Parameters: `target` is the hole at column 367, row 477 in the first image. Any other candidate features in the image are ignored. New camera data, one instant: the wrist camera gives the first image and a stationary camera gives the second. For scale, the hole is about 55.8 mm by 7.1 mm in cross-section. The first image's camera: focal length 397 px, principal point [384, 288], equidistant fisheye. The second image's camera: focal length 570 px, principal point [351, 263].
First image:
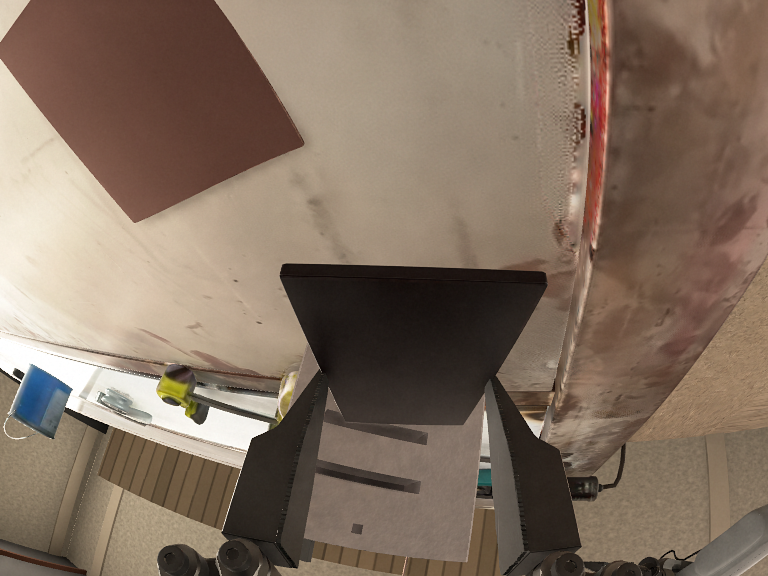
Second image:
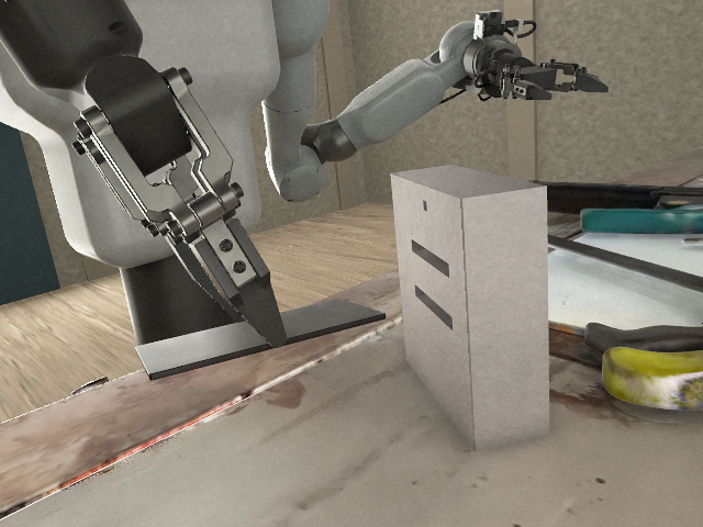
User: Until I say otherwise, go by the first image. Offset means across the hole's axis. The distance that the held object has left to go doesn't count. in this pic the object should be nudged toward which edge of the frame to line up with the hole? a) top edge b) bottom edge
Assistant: b
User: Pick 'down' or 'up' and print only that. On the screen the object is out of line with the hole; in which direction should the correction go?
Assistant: down
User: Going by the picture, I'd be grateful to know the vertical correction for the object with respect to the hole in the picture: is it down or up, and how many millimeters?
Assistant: Down, 21.6 mm
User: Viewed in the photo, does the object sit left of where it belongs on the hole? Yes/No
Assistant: No
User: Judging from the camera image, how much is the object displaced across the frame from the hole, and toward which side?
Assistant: 8.6 mm toward the right
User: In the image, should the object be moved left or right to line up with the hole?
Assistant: Left
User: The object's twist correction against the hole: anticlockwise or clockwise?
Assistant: The twist correction is clockwise.
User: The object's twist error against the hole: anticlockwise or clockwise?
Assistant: The twist error is anticlockwise.
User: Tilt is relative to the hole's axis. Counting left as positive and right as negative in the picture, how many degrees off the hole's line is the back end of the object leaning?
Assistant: 15°
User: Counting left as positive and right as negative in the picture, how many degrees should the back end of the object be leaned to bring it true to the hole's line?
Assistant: -15°
